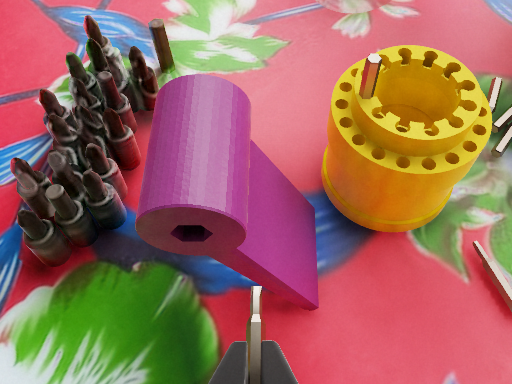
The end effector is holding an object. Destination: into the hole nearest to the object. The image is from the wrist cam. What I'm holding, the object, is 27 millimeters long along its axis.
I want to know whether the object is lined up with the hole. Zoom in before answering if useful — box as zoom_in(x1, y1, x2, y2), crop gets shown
zoom_in(90, 94, 380, 384)
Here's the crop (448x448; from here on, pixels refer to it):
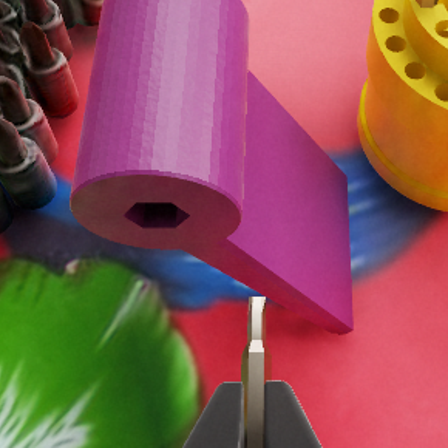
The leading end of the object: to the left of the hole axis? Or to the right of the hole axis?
right
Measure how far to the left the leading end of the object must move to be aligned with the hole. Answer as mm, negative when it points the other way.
16
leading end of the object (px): (257, 297)
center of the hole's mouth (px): (156, 215)
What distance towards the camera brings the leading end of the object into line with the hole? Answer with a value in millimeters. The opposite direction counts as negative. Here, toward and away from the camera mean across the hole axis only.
5
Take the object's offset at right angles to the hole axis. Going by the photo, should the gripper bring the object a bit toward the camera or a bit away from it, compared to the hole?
A bit toward the camera, 5 mm.
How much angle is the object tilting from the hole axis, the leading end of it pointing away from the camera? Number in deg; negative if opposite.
-1
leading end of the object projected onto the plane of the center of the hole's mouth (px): (258, 235)
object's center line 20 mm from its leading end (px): (255, 433)
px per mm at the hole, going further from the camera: 2.8
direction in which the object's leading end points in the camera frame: [0.01, -0.87, 0.49]
